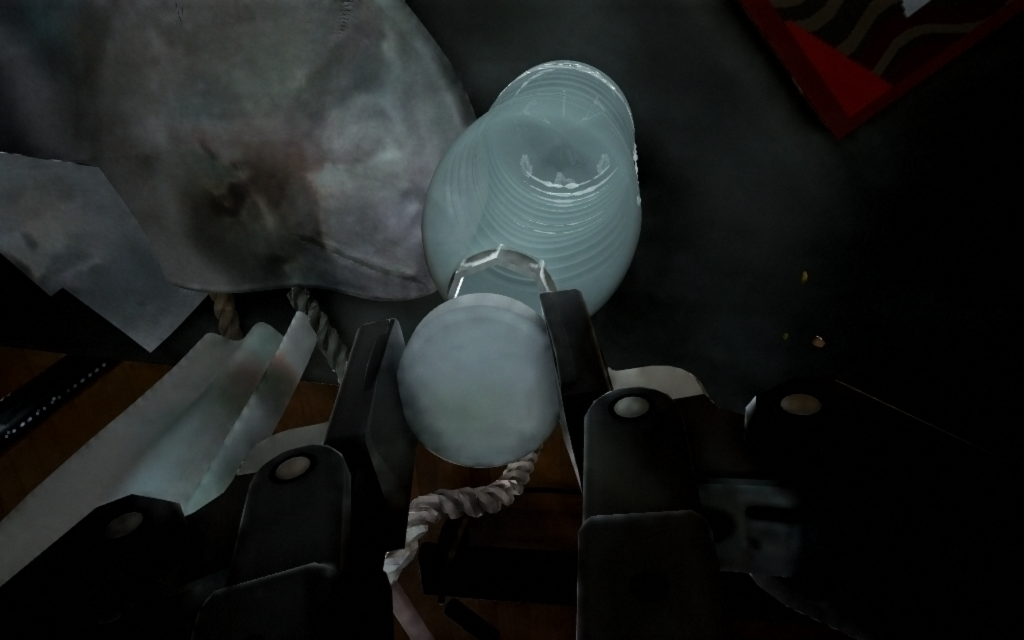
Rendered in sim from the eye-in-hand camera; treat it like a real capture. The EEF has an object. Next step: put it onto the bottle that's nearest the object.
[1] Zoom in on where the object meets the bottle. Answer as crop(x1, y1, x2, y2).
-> crop(370, 200, 640, 470)
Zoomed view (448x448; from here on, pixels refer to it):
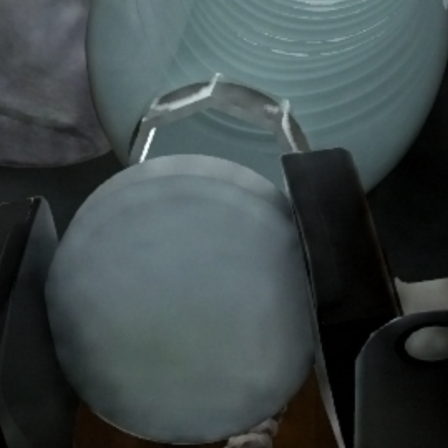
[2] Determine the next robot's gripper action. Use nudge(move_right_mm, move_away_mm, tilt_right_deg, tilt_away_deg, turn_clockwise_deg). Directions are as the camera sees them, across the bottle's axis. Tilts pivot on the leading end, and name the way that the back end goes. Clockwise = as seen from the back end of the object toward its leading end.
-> nudge(-0.6, -1.5, -3, 14, 0)
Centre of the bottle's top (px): [214, 186]
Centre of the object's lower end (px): [188, 281]
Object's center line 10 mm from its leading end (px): [185, 311]
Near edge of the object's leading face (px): [227, 158]
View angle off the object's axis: 18°
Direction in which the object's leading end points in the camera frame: [0.00, -0.24, 0.97]
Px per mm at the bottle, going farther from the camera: 6.9
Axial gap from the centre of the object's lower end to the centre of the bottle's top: 21.2 mm
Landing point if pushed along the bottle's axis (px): [216, 198]
